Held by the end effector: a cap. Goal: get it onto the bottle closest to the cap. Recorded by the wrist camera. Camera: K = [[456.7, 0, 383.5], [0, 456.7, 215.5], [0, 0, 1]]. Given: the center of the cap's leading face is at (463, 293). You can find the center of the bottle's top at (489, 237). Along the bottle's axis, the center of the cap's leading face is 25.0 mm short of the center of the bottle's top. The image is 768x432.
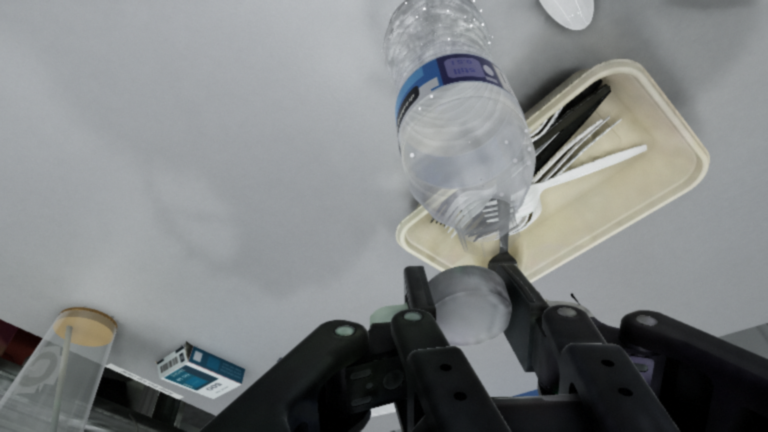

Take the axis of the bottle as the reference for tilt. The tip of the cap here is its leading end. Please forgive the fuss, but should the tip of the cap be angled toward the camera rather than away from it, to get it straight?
Yes
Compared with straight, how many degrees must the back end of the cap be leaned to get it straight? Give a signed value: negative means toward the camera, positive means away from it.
+5°
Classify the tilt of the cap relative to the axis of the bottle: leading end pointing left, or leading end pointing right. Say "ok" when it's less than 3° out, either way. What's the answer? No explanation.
ok
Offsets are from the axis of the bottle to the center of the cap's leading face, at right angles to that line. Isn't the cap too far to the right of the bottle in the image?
No
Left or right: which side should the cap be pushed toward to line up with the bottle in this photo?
right
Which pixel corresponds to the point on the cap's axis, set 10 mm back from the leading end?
(468, 316)
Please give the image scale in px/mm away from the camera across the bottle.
1.7
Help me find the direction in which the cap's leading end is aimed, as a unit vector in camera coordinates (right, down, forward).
[-0.04, -0.63, 0.78]
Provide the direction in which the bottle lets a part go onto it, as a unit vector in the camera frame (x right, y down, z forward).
[-0.04, -0.69, 0.72]
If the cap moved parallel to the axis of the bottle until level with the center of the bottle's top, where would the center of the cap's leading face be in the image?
(452, 241)
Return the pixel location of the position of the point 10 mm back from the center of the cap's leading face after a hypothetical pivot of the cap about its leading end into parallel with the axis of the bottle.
(467, 317)
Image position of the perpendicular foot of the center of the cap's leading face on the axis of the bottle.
(504, 288)
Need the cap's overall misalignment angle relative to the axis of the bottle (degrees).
5°
